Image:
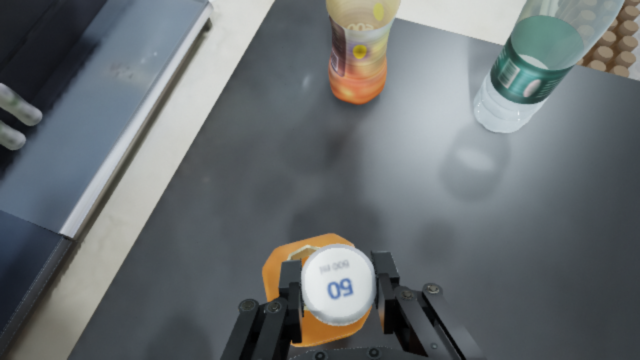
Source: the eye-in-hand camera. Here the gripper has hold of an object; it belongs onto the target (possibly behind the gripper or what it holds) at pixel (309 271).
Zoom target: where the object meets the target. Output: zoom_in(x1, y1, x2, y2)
zoom_in(240, 160, 440, 360)
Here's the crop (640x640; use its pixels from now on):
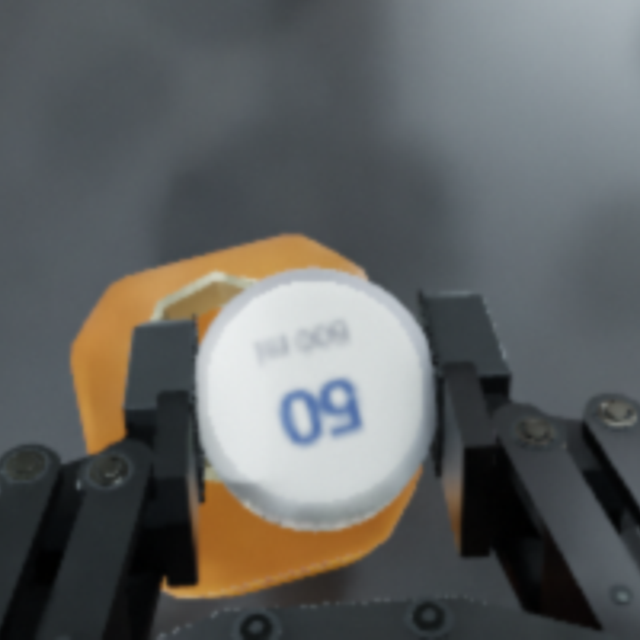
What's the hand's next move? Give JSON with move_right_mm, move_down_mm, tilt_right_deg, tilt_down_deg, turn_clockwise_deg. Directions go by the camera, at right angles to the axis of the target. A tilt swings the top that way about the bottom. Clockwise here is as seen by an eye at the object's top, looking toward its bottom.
{"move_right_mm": -13.8, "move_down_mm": -9.2, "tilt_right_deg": 0, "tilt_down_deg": 0, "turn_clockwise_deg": 0}
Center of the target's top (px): (222, 356)
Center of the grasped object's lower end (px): (313, 410)
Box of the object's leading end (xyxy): [201, 298, 428, 530]
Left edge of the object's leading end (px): (200, 411)
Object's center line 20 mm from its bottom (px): (314, 388)
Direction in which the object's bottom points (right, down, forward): [0.04, 0.39, 0.92]
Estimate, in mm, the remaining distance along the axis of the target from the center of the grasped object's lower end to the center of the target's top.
Hard to tell when looking along the axis: roughly 1 to 22 mm. A side view would help.
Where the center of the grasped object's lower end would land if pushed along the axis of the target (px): (314, 418)
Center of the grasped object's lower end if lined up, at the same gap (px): (218, 345)
